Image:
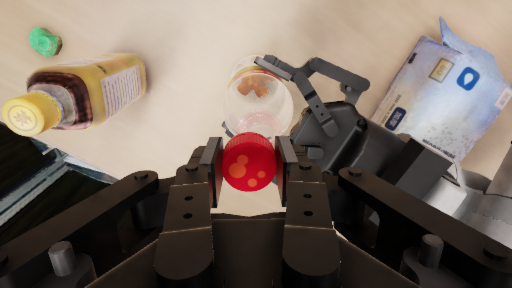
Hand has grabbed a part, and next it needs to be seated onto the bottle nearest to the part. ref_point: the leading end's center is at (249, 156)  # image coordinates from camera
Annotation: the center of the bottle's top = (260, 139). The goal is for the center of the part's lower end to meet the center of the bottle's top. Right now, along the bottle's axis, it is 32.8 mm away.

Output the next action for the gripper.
Move the part 8.1 mm right and 3.8 mm farther from the camera. Then guide it straight on.
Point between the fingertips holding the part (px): (249, 157)
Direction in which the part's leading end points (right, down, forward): [-0.04, -0.37, 0.93]
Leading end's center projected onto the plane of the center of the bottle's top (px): (248, 135)
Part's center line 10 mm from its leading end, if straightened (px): (249, 164)
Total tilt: 0.6°
